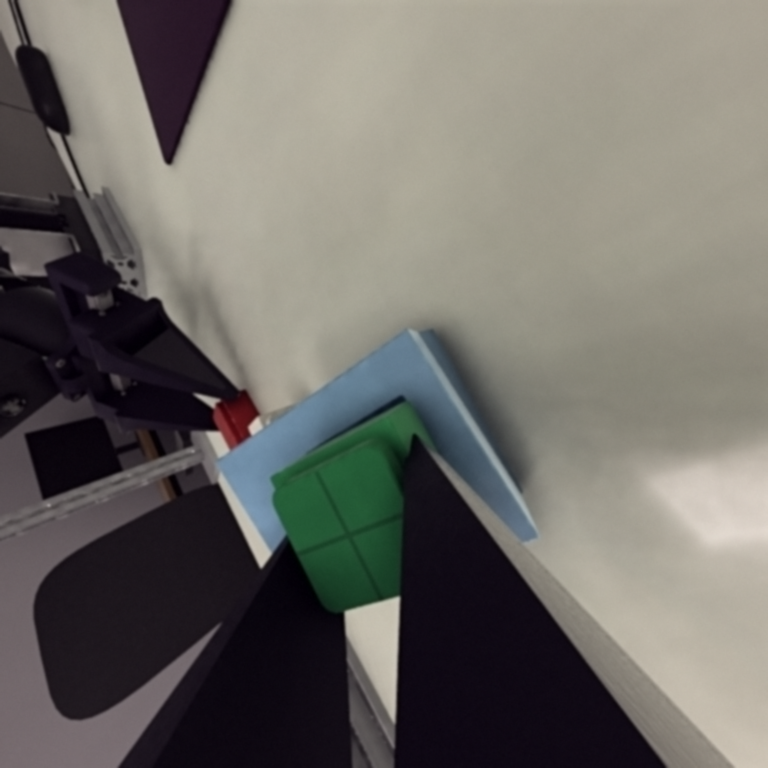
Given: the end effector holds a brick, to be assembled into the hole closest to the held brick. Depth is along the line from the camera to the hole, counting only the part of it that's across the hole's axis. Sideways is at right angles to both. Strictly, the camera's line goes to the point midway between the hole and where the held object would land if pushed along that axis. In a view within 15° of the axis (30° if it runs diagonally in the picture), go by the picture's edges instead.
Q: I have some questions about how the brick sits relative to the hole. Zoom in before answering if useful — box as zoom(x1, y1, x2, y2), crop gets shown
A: zoom(240, 280, 580, 620)
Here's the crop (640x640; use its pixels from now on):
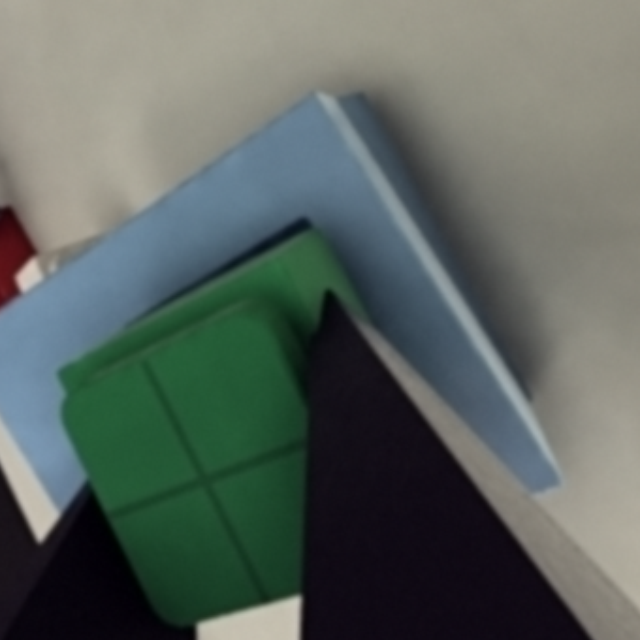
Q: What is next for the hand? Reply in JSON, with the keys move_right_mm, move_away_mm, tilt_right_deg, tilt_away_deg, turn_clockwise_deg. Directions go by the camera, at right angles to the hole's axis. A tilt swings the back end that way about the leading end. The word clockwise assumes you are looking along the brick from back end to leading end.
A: {"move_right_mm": -0.5, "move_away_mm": 1.7, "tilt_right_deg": 3, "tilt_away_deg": 1, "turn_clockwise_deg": -3}
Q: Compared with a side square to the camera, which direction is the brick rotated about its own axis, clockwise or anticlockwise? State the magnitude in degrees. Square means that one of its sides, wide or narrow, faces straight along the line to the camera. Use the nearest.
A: clockwise, 29°
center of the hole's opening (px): [270, 375]
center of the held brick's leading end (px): [276, 373]
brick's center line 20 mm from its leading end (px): [221, 456]
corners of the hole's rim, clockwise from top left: [121, 326], [305, 214], [443, 432], [240, 517]
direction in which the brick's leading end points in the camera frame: [0.29, -0.10, 0.95]
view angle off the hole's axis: 32°
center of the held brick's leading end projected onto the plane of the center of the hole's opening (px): [278, 368]
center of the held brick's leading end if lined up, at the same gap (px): [267, 380]
